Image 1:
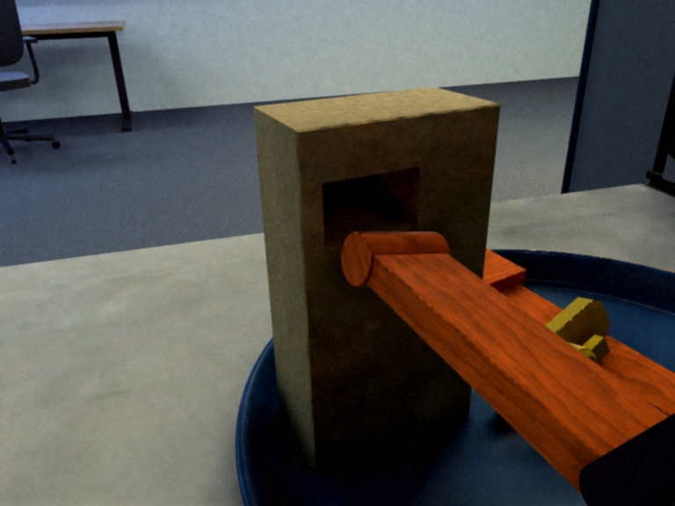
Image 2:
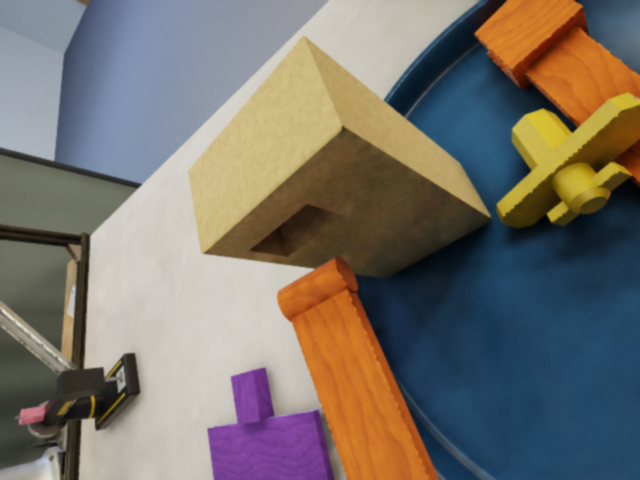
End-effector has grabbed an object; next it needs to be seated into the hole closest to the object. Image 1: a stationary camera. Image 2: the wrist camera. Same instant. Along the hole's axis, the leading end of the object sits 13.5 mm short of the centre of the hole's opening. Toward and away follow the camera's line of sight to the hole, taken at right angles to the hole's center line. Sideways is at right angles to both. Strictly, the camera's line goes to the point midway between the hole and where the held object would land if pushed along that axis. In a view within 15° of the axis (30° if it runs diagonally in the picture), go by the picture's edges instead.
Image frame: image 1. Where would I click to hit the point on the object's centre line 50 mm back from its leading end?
(508, 352)
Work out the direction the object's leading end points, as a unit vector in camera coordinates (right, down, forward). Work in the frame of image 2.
[-0.36, -0.85, 0.38]
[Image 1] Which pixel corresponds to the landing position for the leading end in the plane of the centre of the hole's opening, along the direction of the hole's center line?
(360, 229)
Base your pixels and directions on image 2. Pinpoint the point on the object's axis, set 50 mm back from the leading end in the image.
(366, 415)
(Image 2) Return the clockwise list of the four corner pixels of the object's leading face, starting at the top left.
(276, 288), (334, 254), (344, 258), (288, 290)
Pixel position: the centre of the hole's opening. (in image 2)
(296, 233)
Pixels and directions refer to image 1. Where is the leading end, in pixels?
(382, 246)
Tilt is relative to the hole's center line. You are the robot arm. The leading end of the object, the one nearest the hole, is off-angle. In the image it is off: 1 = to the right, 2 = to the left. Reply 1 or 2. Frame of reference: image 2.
2
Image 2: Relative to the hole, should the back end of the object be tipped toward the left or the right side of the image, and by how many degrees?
Toward the left side, 5 degrees
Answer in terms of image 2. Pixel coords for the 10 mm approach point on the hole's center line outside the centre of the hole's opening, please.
(303, 257)
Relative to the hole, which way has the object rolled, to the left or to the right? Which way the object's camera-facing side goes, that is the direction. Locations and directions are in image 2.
right
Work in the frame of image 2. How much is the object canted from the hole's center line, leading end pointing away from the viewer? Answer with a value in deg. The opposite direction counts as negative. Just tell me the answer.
-2
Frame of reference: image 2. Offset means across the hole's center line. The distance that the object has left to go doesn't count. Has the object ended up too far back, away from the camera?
Yes
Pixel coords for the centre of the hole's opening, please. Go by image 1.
(372, 206)
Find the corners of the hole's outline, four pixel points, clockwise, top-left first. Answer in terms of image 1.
(322, 183), (419, 166), (417, 227), (324, 247)
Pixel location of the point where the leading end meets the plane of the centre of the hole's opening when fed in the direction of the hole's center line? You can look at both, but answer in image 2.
(300, 241)
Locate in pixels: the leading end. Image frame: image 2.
(310, 273)
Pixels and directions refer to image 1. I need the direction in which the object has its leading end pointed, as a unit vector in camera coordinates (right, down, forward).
[-0.46, -0.45, 0.76]
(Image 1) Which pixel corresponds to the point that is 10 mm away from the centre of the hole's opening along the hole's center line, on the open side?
(389, 218)
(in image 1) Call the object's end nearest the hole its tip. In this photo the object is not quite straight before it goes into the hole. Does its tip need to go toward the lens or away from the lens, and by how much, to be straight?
Away from the lens, 5°
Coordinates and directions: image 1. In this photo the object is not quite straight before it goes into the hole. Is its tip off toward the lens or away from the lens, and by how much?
Toward the lens, 5°
